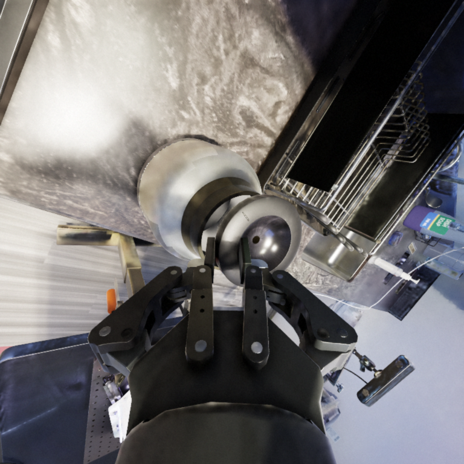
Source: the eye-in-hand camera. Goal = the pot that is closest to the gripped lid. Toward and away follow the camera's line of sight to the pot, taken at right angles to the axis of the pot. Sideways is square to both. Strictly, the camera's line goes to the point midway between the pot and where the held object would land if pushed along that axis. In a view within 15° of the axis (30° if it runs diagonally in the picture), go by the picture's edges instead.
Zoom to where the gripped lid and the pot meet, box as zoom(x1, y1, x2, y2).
zoom(140, 160, 290, 310)
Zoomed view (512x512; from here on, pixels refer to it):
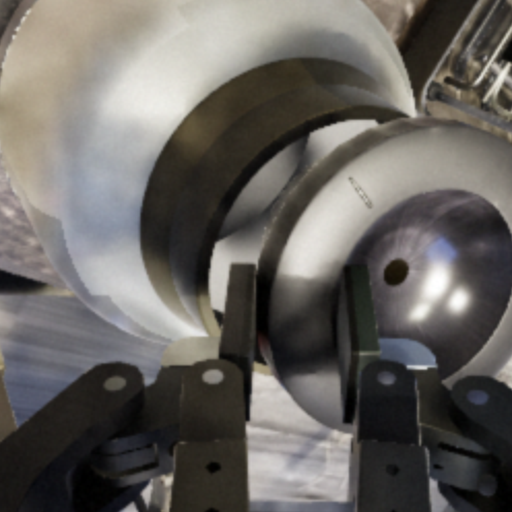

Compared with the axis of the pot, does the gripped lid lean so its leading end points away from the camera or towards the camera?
away

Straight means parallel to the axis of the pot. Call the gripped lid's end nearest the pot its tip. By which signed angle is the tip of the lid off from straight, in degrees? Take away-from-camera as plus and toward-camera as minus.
+9.0°

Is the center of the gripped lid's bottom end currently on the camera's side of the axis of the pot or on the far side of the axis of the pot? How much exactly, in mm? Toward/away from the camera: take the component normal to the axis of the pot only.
camera's side, 5.2 mm

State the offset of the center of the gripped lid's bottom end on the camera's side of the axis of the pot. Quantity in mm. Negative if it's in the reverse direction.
5.2

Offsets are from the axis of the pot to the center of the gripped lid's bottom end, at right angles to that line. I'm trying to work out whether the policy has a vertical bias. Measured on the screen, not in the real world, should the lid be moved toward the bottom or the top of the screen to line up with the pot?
Bottom

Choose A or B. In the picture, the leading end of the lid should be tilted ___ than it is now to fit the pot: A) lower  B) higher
B

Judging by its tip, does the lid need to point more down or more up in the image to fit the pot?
up
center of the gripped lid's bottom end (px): (353, 243)
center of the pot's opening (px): (338, 253)
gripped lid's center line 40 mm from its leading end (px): (424, 292)
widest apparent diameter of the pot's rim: 279 px
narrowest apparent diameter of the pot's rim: 202 px
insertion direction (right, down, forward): [-0.50, -0.45, 0.74]
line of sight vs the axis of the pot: 44.2 deg
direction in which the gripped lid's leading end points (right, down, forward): [-0.44, -0.33, 0.84]
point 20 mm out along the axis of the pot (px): (372, 282)
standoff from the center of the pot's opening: 7.7 mm
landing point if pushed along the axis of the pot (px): (340, 232)
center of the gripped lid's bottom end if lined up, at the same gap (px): (351, 264)
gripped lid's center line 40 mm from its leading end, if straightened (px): (432, 307)
